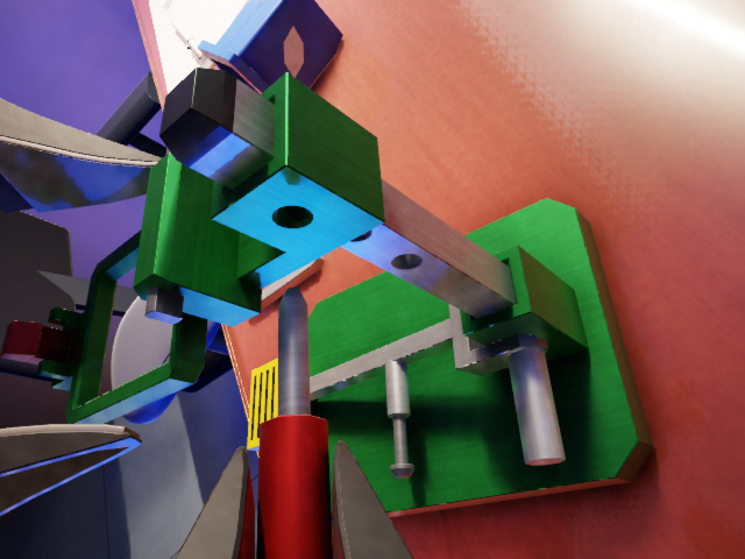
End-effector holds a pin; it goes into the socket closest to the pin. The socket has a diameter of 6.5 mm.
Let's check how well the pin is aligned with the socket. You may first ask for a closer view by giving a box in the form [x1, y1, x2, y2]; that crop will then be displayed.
[120, 110, 440, 430]
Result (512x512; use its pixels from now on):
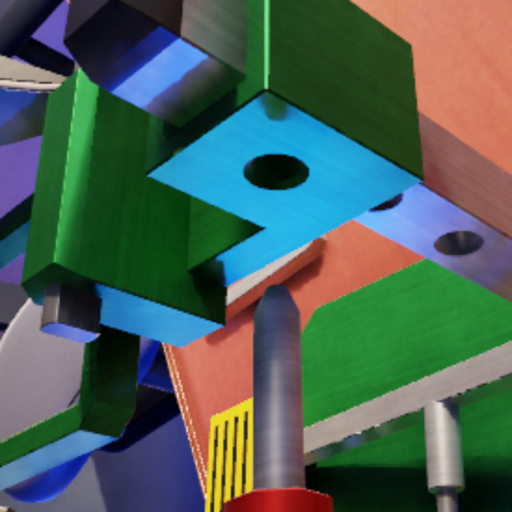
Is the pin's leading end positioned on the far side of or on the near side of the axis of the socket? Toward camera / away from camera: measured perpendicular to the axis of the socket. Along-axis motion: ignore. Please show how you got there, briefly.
Leading end at (276, 288), socket at (276, 171)
Gap along the axis ≈ 13.3 mm
Pushed straight in, it lands at (276, 201)
Its miss has a component of 30.6 px to the far side
Scale that way ≈ 4.09 px/mm
Offset = 30.6 / 4.09 = 7.5 mm
Answer: far side
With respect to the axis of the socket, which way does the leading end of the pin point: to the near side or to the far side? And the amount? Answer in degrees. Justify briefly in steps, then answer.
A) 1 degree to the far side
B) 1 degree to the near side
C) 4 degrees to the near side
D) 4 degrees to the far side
If it were straight, the pin would be seen about 63° from end-on
It's seen about 59° from end-on
Its rear end leans 63 - 59 = 4° to the near side, so its leading end points to the far side
Answer: D
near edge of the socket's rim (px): (276, 155)
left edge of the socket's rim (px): (249, 171)
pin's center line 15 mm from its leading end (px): (277, 392)
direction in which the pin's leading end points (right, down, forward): [-0.08, -0.84, 0.53]
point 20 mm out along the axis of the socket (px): (277, 309)
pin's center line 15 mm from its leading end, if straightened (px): (277, 396)
